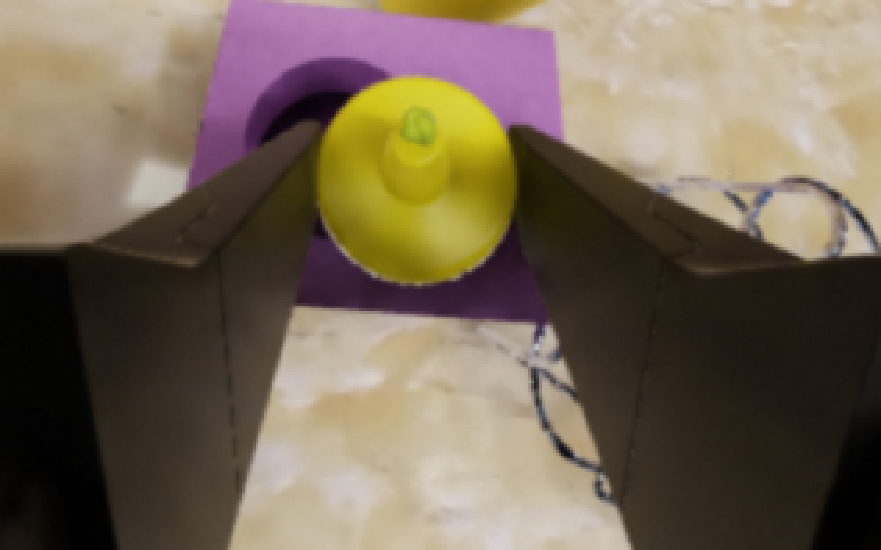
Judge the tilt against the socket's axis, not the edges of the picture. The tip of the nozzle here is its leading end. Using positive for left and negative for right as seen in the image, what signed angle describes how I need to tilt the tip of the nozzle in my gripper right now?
8°
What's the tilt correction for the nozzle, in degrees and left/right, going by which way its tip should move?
8° left
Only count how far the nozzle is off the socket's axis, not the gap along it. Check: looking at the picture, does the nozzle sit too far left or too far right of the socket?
Too far right
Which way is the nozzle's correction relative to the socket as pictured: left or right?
Left
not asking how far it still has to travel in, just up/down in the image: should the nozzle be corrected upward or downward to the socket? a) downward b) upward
b
